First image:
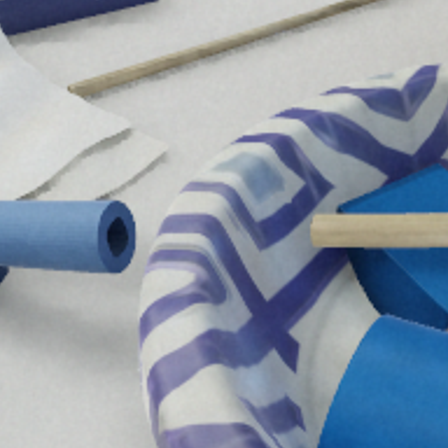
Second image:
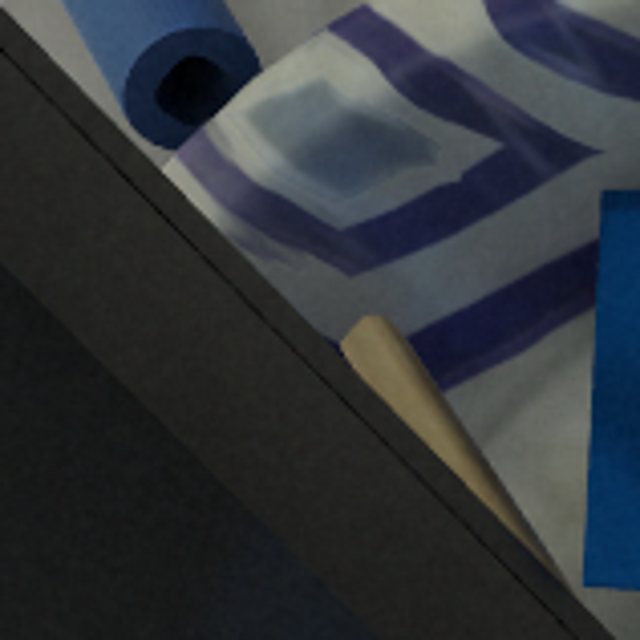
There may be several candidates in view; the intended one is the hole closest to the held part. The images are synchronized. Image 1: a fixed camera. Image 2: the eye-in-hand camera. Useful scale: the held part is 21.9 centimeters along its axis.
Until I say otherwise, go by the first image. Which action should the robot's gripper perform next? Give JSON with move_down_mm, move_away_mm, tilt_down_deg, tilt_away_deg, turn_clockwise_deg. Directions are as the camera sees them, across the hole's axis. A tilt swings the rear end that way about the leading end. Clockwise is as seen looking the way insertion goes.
{"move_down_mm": 1.2, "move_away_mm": -2.2, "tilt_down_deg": -2, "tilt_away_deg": -3, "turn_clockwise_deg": 0}
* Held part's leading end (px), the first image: (313, 230)
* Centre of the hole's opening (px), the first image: (117, 237)
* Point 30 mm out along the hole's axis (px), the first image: (259, 238)
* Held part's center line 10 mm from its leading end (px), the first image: (368, 230)
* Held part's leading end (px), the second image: (368, 336)
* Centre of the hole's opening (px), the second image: (194, 91)
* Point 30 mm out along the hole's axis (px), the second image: (308, 285)
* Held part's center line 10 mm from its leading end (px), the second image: (417, 410)
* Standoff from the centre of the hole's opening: 39.6 mm
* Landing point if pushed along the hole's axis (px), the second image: (212, 75)
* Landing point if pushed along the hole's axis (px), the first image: (123, 231)
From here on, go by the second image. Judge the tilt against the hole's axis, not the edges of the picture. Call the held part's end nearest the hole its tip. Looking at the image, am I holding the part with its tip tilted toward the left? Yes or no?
Yes
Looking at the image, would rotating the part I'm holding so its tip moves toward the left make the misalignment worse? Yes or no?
Yes
